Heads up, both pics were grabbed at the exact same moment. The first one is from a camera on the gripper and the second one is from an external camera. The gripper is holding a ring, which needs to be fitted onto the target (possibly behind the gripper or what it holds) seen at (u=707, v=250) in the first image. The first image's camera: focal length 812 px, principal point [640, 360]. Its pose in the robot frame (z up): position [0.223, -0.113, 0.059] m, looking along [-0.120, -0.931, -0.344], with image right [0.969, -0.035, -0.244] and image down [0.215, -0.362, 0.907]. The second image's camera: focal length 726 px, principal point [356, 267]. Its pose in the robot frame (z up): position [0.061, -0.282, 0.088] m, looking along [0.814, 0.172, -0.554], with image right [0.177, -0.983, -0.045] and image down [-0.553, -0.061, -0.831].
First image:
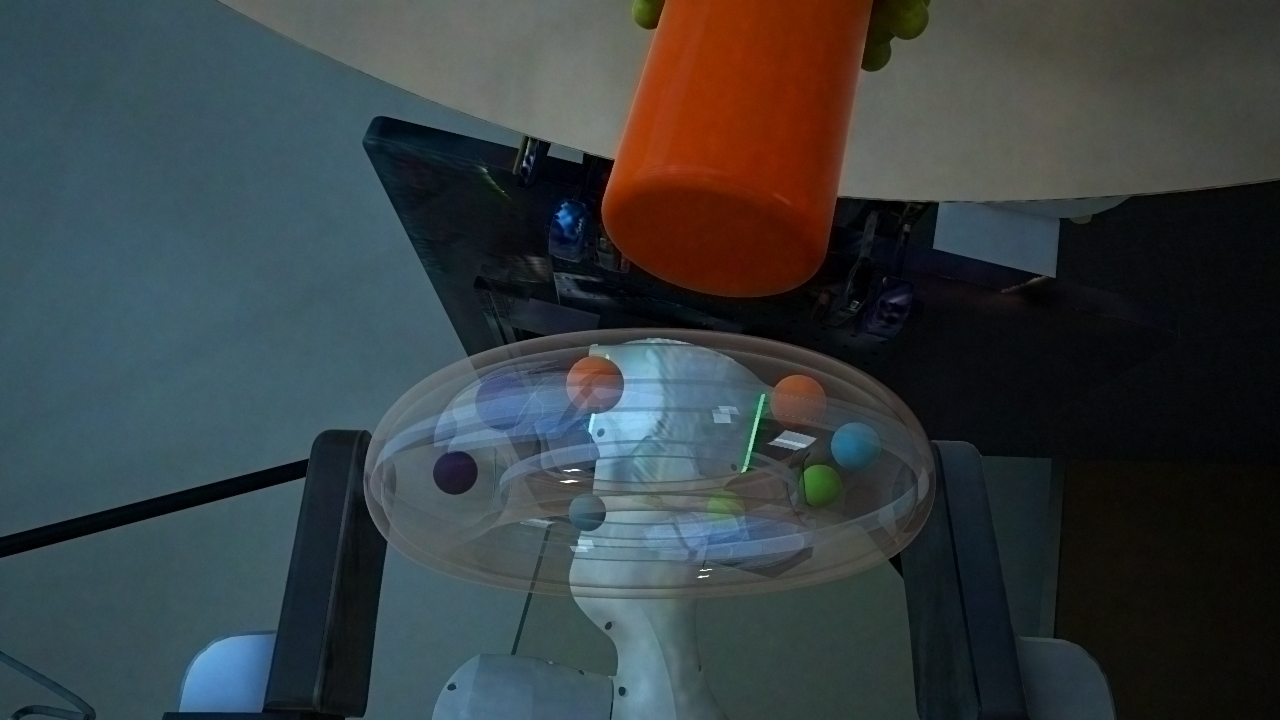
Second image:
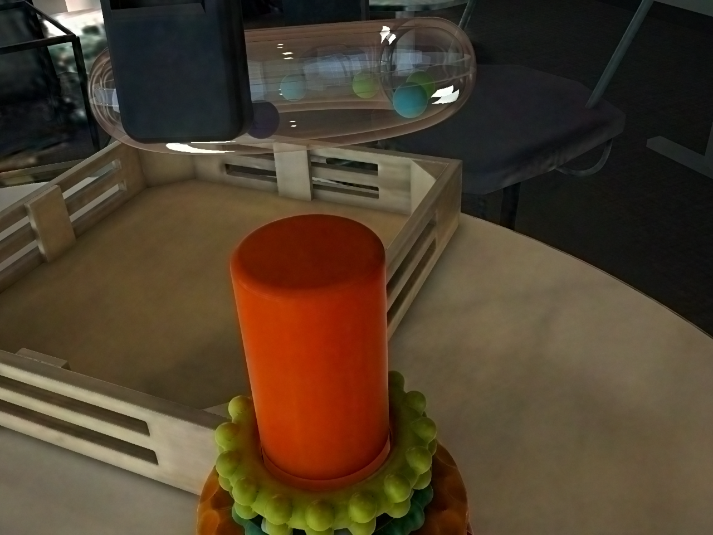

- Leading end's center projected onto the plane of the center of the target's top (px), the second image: [303, 251]
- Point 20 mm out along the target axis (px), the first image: [681, 354]
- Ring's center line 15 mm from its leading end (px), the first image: [648, 519]
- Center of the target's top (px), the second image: [307, 247]
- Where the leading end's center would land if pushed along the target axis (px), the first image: [694, 246]

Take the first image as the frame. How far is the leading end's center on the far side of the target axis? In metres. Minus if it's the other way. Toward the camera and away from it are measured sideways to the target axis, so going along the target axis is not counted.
-0.0002
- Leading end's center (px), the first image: [648, 426]

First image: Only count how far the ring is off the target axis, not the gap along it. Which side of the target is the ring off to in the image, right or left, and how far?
Left, 2.3 mm

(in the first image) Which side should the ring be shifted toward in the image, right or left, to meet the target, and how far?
Right, 2.3 mm
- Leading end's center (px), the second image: [290, 127]
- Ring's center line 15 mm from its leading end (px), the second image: [284, 59]

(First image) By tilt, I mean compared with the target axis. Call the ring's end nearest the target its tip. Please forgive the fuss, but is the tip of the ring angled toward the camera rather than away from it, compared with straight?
No

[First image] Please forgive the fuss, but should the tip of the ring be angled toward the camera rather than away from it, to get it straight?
Yes

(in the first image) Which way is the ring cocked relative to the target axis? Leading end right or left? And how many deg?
13.7° left

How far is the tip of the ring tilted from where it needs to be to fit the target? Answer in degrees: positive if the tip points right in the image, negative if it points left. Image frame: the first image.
-13.7°
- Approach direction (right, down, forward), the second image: [0.05, 0.83, 0.55]
